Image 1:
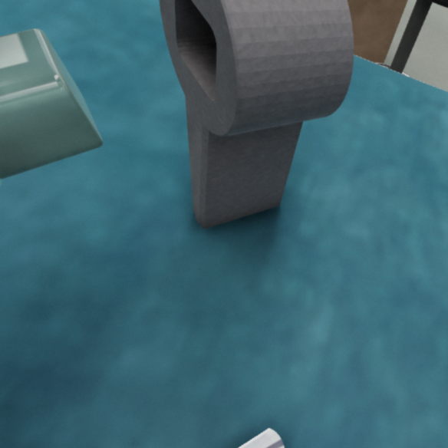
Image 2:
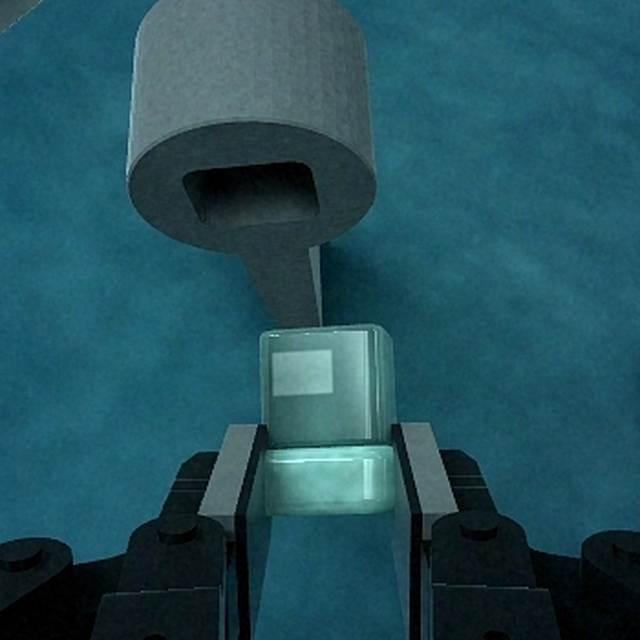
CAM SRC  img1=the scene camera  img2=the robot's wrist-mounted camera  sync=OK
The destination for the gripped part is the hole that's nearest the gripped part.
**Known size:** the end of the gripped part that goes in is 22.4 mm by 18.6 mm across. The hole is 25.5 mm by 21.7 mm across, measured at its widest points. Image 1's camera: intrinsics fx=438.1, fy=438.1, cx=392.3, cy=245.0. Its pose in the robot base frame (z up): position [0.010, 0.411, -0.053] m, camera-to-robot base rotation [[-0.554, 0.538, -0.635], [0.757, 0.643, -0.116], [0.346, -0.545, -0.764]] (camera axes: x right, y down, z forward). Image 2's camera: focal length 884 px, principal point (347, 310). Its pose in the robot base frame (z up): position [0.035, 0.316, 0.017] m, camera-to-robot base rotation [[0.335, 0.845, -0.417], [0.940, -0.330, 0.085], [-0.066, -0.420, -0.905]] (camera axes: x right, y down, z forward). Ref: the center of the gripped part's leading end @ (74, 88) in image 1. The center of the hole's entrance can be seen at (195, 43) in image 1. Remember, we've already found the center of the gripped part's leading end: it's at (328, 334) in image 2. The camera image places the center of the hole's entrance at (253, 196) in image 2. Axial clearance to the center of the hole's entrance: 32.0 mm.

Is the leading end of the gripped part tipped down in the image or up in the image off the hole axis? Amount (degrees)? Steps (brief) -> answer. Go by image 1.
Leading end at (74, 88)
10 mm back along its center line: (22, 102)
If it were straight, that would be at (17, 94)
The difference has a component of 9.6 px down in the image
At about 5.48 px/mm, that's 9.6 / 5.48 = 1.8 mm
Its back end leans asin(1.8 / 10) = 10° that way, so its leading end points up in the image
Answer: Up, 10°

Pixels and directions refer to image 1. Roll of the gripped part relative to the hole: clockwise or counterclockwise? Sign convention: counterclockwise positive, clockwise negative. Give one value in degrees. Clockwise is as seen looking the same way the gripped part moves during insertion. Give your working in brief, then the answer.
Across its leading end, its midline runs from (49, 49) to (95, 121)
Matched to the hole, that would run from (50, 51) to (93, 119)
So it's rolled about 5° counterclockwise
Answer: +5

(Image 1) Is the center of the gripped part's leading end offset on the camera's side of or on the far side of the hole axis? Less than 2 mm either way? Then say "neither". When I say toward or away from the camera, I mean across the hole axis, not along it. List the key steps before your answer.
Image 1: leading end at (74, 88), hole at (195, 43)
Image 2: leading end at (328, 334), hole at (253, 196)
Let g be the gap along the axis, d the offset away from image 1's camera, and s the offset downward in image 1
s ≈ 7.5 mm
In image 1 it looks 26.3 mm out along the axis: 0.95 g + 0.33 d - 0.01 s = 26.3
In image 2 it looks 13.5 mm across the axis (right is positive): -0.68 d + 0.73 s = 13.5
Solving: g = 31.9 mm, d = -11.8 mm
Answer: Camera's side

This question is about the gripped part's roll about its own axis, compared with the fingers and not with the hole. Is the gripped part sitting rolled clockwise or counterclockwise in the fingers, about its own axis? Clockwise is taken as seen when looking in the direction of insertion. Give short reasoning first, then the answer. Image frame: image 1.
Across its leading end, its midline runs from (49, 49) to (95, 121)
Square in the fingers, that would run from (52, 54) to (92, 116)
So it's rolled about 11° counterclockwise
Answer: Counterclockwise

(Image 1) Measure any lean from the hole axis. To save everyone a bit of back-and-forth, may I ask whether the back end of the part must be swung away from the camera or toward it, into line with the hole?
Toward

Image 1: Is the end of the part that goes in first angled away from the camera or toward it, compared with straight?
toward

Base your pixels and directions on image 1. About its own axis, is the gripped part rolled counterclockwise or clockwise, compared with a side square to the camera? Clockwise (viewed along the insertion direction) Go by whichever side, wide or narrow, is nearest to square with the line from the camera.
Clockwise
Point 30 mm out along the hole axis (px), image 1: (64, 52)
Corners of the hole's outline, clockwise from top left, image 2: (176, 172), (309, 159), (322, 218), (203, 229)
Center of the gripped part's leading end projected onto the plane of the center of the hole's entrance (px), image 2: (321, 187)
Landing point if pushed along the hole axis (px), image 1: (218, 73)
